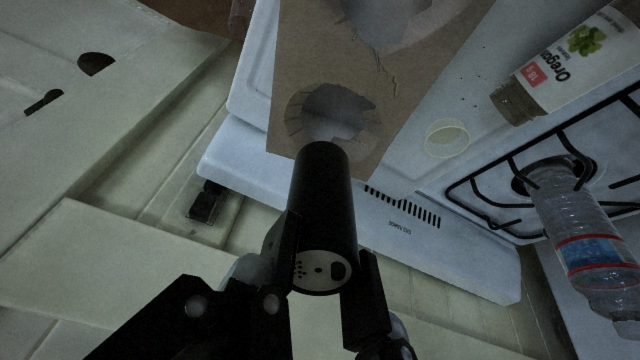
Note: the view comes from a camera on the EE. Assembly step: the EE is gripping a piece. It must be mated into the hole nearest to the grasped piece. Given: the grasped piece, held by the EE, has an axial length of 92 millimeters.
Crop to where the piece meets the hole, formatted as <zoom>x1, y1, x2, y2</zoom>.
<zoom>160, 30, 490, 360</zoom>
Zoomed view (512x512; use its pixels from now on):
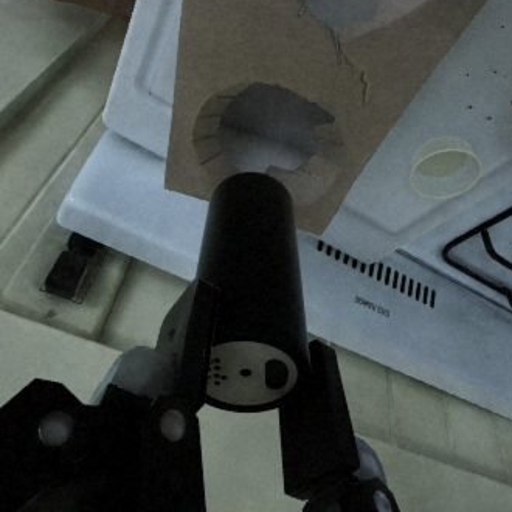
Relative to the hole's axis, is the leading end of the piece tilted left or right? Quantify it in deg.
left, 6°
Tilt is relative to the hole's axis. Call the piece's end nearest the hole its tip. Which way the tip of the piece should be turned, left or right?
It should be turned to the right.
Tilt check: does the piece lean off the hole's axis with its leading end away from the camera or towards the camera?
away
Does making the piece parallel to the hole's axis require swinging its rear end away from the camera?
yes
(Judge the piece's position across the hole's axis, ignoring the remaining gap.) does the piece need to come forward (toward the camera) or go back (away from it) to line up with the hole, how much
forward, 3.1 mm
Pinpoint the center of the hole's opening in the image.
[267, 153]
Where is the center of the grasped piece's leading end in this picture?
[251, 209]
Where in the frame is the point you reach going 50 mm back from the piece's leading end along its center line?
[248, 278]
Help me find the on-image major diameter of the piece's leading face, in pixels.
85 px
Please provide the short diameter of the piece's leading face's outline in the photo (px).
73 px
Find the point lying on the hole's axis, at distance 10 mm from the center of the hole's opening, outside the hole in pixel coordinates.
[264, 165]
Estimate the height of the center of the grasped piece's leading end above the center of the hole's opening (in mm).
39.8 mm
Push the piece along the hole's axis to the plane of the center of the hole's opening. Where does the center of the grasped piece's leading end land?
[263, 156]
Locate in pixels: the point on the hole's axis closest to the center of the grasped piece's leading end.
[255, 206]
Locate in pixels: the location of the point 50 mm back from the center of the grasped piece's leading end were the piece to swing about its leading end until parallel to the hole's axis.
[229, 300]
